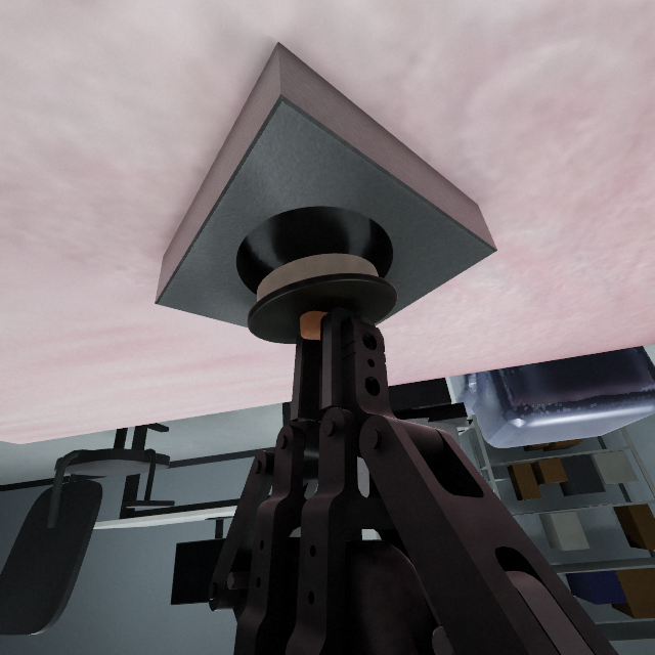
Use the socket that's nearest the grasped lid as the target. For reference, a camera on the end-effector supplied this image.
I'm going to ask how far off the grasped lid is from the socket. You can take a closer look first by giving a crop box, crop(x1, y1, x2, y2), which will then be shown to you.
crop(210, 150, 480, 420)
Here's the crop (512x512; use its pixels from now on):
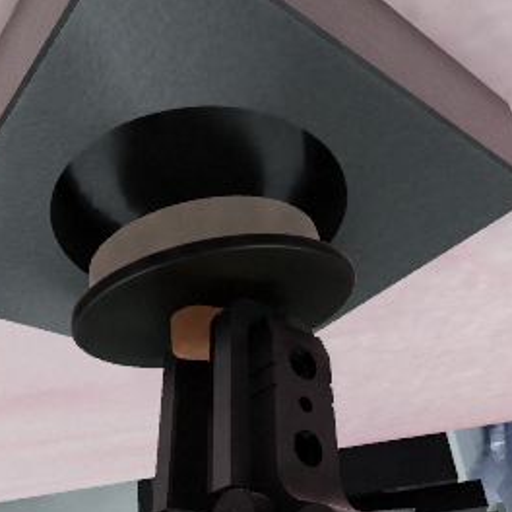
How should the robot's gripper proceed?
Swing the grasped lid's tail end 6 degrees left and 9 degrees towards the camera, pivoting on its leading end. Move the grasped lid 7.0 mm towards the camera. Then guide it straight in.
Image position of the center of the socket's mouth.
(201, 222)
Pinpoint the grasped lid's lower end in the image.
(204, 260)
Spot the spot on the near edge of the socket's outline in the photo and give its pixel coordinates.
(190, 106)
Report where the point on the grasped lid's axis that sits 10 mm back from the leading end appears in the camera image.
(212, 302)
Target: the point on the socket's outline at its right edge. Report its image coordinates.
(346, 208)
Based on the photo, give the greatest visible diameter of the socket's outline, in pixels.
297 px
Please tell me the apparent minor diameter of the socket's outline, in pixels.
194 px
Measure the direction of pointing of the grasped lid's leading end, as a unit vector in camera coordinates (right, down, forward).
[-0.19, -0.92, 0.35]
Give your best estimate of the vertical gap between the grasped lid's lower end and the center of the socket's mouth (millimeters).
4.5 mm
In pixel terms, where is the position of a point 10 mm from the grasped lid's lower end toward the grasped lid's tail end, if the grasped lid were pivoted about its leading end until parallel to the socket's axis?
(208, 299)
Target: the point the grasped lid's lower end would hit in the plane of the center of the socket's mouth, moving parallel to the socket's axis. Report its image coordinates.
(202, 243)
